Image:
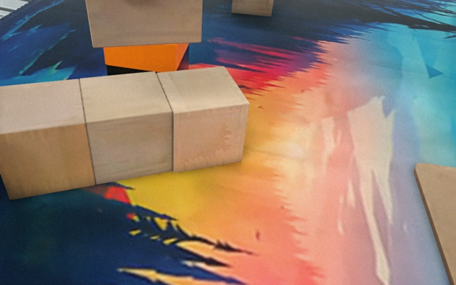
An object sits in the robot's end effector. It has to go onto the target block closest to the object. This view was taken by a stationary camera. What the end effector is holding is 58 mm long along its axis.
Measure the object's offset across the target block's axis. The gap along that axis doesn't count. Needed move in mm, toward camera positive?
-24.9 mm
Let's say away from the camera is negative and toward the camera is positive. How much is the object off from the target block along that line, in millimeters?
+24.9 mm
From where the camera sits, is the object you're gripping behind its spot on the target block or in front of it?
In front
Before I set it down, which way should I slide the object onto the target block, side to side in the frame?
Left
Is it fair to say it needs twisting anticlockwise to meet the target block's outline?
Yes
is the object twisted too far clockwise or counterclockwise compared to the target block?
clockwise
